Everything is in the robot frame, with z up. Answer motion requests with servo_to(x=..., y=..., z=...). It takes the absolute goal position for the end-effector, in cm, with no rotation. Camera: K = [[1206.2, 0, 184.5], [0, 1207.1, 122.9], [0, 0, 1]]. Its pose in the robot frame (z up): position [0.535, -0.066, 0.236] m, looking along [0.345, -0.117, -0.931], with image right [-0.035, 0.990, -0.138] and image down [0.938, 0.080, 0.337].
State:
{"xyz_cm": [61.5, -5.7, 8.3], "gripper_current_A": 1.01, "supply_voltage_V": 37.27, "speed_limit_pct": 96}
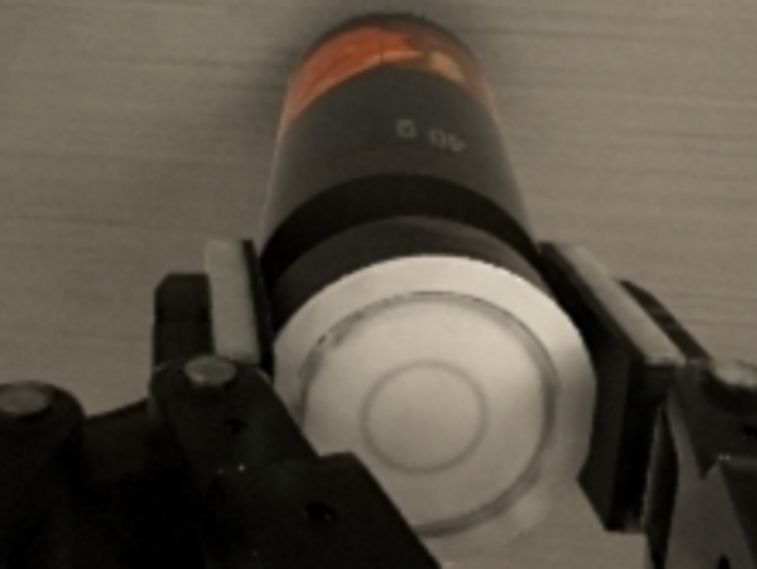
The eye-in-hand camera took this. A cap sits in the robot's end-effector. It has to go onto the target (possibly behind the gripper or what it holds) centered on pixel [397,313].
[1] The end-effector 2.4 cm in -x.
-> servo_to(x=59.1, y=-5.7, z=8.3)
